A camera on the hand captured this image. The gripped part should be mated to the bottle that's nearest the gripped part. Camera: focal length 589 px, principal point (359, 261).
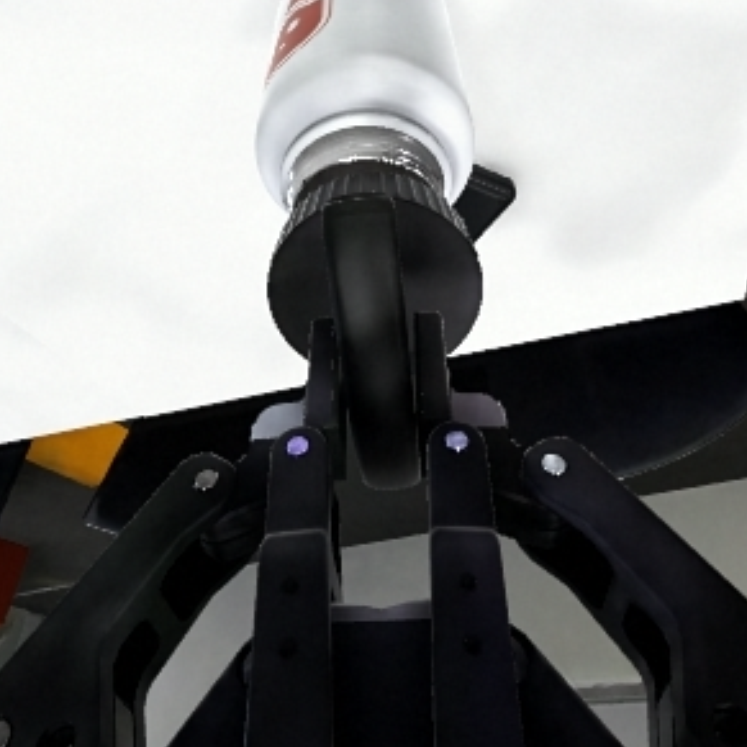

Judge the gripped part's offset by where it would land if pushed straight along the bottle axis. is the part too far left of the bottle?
no

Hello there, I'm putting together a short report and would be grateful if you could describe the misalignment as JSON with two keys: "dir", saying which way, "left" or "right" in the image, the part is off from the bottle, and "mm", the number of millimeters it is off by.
{"dir": "right", "mm": 2.4}

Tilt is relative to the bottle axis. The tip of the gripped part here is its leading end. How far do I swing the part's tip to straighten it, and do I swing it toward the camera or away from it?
20°, toward the camera
